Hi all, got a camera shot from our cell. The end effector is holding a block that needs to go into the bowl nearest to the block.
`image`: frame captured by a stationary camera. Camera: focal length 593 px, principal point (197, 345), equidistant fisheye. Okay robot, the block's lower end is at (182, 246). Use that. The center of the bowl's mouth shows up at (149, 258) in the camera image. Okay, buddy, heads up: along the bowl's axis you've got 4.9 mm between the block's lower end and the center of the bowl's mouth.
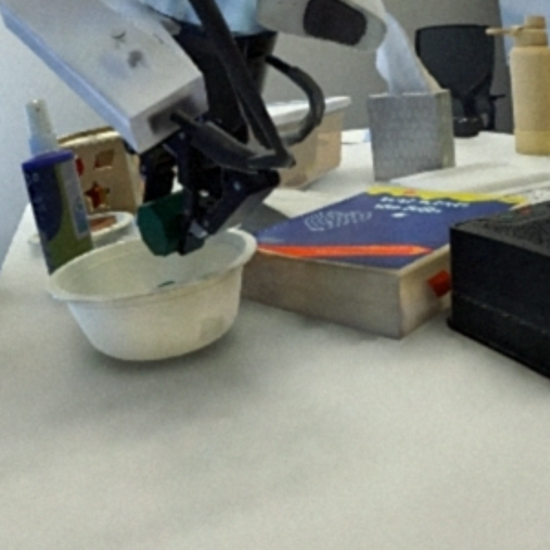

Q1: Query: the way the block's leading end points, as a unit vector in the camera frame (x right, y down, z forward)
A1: [0.28, 0.88, 0.39]
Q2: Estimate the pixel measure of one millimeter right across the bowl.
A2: 1.4
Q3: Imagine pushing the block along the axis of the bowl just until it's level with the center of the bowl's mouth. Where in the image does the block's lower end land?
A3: (183, 252)
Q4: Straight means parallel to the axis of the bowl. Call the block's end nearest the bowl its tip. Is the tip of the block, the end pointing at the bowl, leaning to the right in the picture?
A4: Yes
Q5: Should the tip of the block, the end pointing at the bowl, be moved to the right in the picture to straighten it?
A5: No
